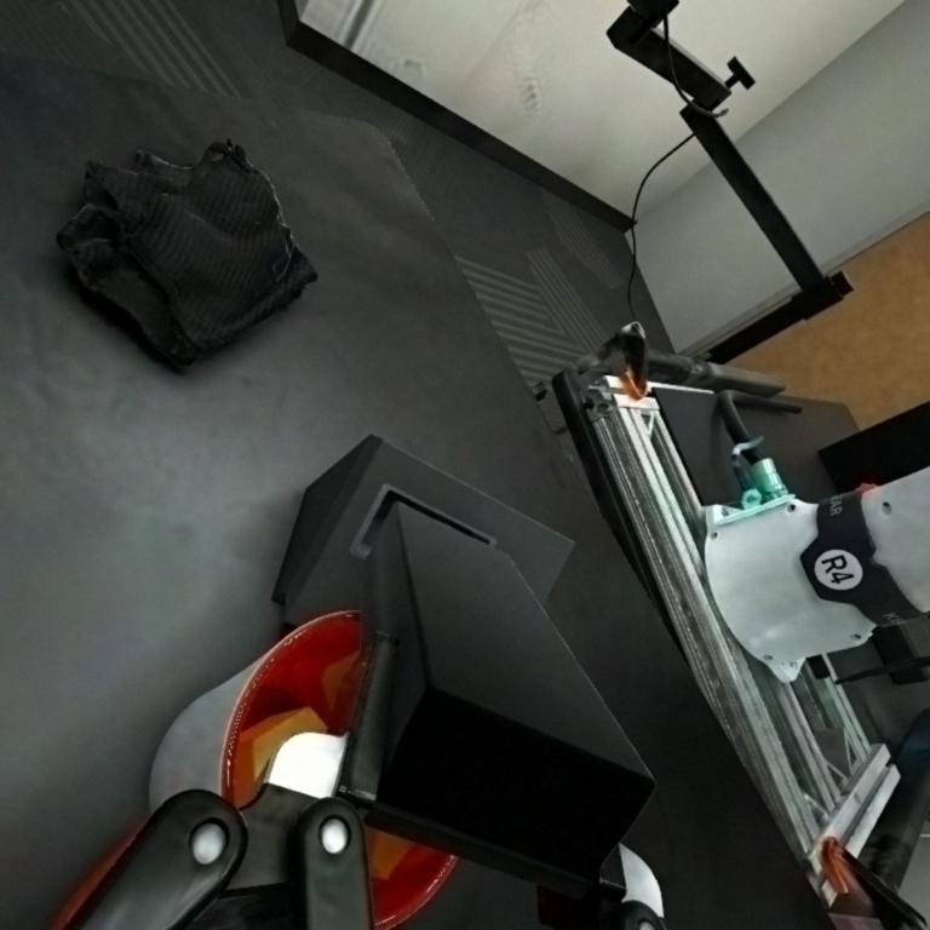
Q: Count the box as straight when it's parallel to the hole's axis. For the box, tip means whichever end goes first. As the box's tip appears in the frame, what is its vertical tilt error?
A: Tip tilted up
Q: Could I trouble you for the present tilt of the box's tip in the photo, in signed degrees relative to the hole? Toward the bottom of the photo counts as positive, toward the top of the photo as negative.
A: -6°
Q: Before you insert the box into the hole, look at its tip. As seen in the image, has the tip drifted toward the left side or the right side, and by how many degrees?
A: The right side, 7 degrees
